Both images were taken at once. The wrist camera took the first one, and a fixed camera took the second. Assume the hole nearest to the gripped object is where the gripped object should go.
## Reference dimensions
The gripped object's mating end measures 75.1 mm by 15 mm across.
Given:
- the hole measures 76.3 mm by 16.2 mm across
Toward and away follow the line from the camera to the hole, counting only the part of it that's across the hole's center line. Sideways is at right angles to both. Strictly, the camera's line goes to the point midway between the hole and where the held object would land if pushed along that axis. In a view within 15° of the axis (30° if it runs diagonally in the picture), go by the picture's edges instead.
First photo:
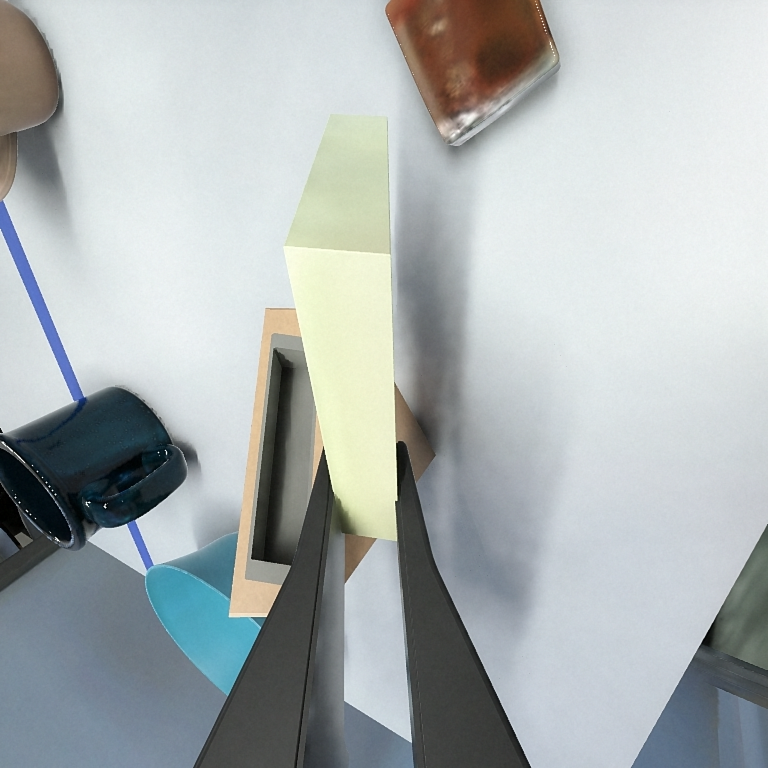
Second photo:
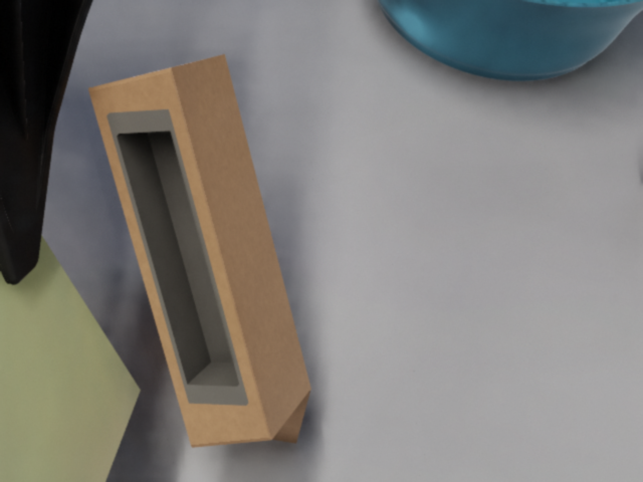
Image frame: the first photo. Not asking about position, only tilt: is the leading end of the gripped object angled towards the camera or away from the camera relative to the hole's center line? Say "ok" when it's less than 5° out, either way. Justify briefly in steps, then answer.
Leading end at (372, 429)
50 mm back along its center line: (369, 286)
If it were straight, that would be at (372, 356)
The difference has a component of 78.0 px away from the camera
At about 3.98 px/mm, that's 78.0 / 3.98 = 19.6 mm
Its tail end leans asin(19.6 / 50) = 23° that way, so its leading end points towards the camera
=> towards
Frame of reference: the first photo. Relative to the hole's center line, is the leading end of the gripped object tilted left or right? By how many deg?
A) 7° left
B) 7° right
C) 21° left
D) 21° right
A
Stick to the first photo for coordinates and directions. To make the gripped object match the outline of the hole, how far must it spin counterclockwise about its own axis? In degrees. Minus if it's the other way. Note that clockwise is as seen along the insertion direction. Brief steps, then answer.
Across its leading end, its midline runs from (349, 428) to (395, 429)
Matched to the hole, that would run from (349, 429) to (395, 428)
So it's rolled about 0°
=> 0
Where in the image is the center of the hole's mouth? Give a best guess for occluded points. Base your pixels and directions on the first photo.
(286, 446)
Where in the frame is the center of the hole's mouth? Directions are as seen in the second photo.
(179, 262)
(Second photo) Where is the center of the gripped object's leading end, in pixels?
(58, 300)
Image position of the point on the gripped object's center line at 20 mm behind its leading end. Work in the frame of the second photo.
(31, 352)
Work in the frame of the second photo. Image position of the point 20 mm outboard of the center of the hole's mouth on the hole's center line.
(146, 284)
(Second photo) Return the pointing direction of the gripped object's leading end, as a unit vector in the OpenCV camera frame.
[0.16, -0.63, 0.76]
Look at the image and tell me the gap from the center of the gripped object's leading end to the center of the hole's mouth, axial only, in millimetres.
17.3
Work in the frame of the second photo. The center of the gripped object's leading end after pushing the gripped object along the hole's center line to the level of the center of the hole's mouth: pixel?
(91, 280)
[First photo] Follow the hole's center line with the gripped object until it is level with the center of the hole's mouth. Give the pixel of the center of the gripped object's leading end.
(372, 444)
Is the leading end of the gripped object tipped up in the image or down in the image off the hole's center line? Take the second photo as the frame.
up
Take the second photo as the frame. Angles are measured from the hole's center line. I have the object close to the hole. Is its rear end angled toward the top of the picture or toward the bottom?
Bottom
